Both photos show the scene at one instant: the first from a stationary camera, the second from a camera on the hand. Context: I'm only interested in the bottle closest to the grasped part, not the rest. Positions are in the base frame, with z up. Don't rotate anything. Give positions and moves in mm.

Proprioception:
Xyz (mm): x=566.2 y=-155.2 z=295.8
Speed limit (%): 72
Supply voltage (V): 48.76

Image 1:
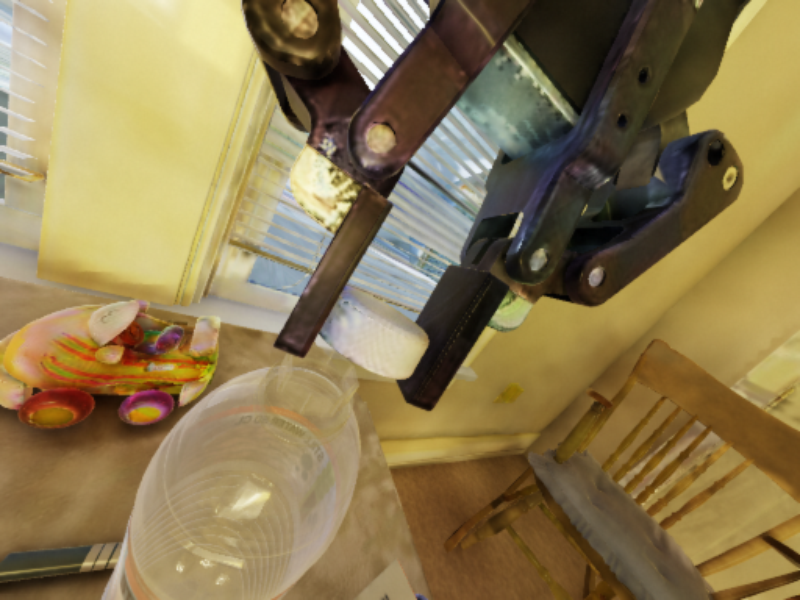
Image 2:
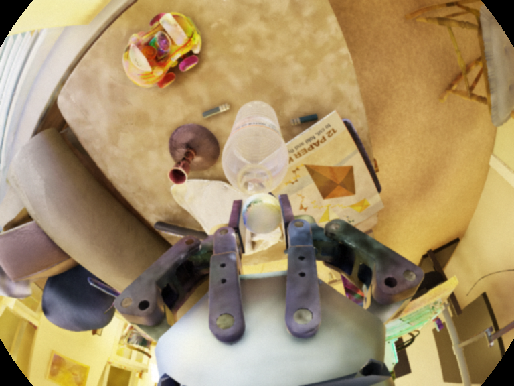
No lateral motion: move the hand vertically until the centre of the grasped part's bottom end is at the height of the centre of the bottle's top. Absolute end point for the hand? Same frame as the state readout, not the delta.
x=566.2 y=-155.2 z=278.7

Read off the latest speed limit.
72%
